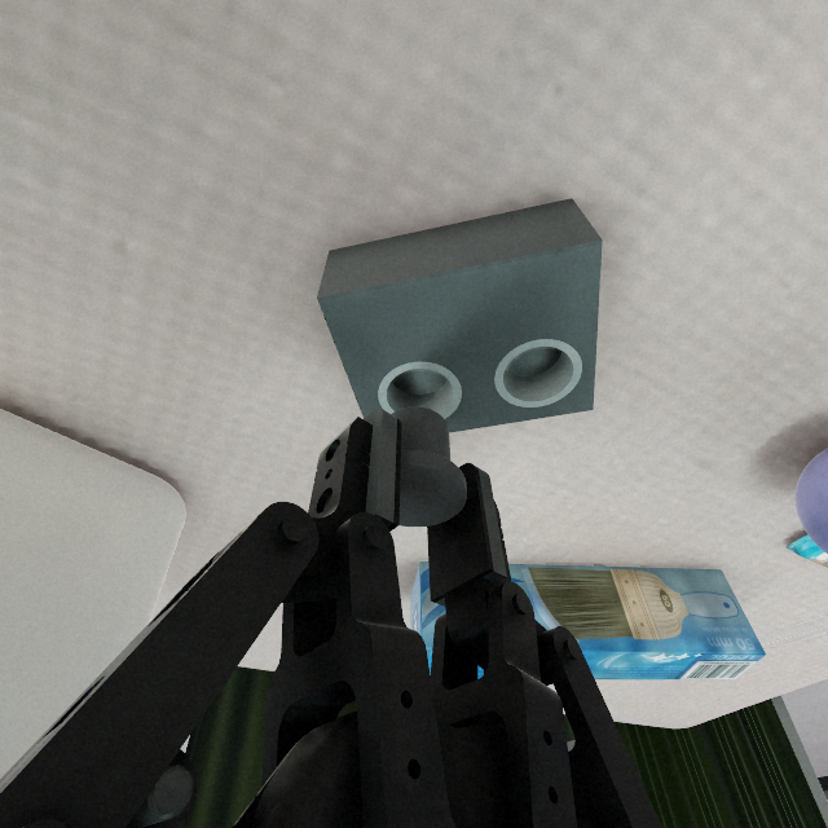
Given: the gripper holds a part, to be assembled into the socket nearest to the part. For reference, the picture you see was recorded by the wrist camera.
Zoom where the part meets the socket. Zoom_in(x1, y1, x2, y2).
zoom_in(280, 290, 520, 530)
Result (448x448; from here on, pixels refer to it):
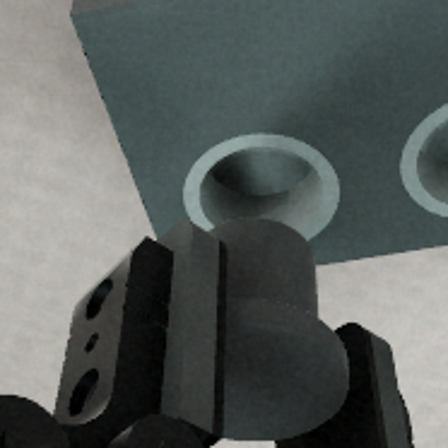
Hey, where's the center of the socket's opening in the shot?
[261, 196]
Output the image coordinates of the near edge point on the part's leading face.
[252, 213]
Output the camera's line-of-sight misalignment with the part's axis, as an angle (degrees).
46.8°
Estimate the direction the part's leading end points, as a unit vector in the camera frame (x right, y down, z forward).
[0.03, -0.71, 0.70]
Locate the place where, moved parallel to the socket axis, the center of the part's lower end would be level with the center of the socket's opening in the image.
[252, 190]
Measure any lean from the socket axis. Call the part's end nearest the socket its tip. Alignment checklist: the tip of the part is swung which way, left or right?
right
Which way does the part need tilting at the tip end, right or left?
Left
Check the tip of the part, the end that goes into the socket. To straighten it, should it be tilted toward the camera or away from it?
Away from it
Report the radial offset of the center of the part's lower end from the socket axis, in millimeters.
2.4 mm
